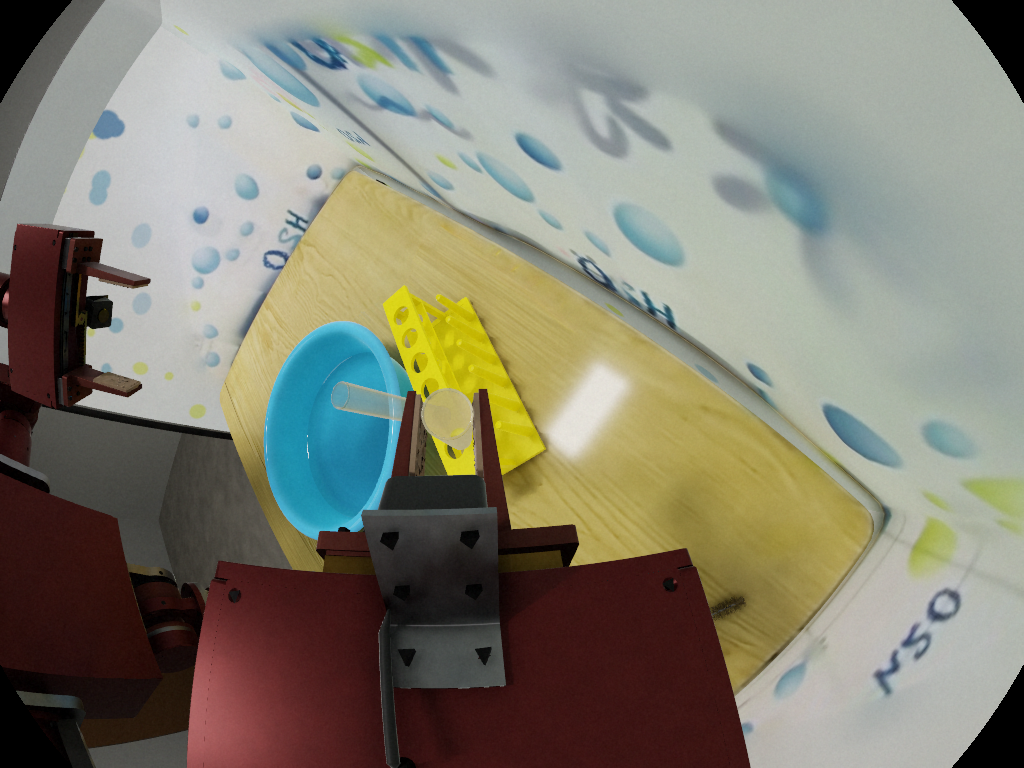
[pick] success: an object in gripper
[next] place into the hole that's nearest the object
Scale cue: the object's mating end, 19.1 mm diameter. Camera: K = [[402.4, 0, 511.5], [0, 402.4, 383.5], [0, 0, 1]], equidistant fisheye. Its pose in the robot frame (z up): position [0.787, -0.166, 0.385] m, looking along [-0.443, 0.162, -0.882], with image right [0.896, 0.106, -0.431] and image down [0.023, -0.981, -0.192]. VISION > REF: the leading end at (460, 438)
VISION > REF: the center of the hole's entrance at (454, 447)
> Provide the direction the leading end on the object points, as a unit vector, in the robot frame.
[-0.52, -0.03, -0.85]

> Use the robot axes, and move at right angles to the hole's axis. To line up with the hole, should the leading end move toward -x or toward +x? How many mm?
11.9 mm -x

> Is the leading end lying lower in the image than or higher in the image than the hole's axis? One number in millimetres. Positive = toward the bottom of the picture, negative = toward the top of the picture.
-7.9

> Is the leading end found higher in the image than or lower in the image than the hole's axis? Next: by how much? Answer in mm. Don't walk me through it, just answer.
7.9 mm higher

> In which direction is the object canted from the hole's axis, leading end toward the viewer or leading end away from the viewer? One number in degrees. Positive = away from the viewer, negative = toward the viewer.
31

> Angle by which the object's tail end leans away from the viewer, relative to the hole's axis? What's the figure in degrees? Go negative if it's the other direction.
-31

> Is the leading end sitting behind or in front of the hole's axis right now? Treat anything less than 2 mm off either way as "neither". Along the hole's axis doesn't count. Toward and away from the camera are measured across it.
In front

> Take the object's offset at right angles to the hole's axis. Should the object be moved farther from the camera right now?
Yes

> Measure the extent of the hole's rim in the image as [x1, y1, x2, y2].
[444, 435, 464, 459]

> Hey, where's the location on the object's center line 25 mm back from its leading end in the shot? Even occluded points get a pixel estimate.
(459, 437)

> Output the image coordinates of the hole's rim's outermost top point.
(455, 435)

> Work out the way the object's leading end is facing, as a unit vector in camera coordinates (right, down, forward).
[-0.10, 0.18, 0.98]

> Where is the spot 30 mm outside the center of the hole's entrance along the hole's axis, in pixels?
(434, 444)

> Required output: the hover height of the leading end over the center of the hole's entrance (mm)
9.6

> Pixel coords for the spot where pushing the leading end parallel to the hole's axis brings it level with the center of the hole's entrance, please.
(466, 439)

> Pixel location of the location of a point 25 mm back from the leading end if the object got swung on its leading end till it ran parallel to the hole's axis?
(443, 436)
